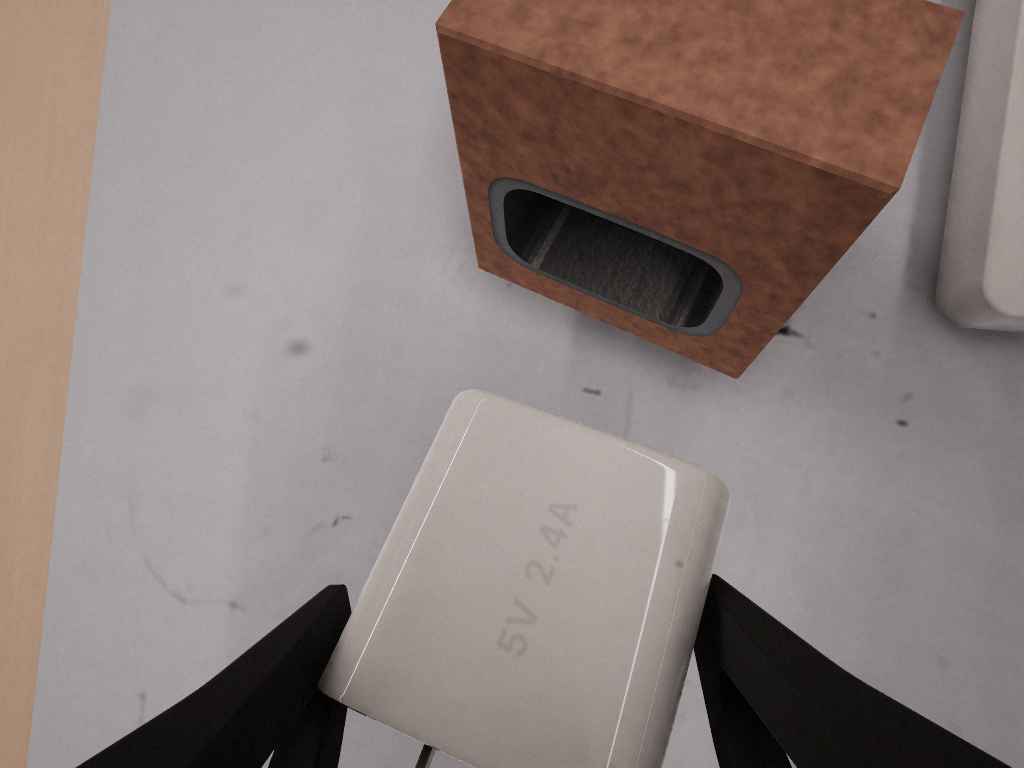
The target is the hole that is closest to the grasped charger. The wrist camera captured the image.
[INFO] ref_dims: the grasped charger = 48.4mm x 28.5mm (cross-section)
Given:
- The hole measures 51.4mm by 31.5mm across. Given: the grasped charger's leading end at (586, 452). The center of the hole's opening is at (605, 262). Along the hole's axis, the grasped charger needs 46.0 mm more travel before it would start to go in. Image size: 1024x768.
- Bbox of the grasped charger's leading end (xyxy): [459, 386, 732, 513]
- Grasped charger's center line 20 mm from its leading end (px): (547, 560)
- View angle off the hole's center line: 60°
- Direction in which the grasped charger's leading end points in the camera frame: [0.37, -0.84, 0.40]
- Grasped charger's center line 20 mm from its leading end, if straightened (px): (536, 557)
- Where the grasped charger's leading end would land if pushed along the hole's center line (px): (684, 248)

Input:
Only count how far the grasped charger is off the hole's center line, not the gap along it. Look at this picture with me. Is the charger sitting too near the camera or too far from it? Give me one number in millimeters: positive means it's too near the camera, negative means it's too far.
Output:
+18 mm

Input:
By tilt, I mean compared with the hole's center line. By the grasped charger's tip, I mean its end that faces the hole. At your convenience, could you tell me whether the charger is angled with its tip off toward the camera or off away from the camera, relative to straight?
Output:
Away

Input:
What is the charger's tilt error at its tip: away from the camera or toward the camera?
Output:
The tip is off by 6° away from the camera.

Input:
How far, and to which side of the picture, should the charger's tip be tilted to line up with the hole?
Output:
5° to the right

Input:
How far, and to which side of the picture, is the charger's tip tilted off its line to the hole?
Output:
5° to the left

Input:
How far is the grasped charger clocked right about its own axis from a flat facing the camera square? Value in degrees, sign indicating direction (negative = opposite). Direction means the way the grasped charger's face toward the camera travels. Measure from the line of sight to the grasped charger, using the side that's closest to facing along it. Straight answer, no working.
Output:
-2

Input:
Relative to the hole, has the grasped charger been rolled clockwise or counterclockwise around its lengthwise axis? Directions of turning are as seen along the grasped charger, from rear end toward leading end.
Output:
Counterclockwise

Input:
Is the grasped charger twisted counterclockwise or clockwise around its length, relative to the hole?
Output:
Counterclockwise

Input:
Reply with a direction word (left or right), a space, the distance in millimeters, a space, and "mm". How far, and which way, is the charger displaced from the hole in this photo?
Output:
right 13 mm
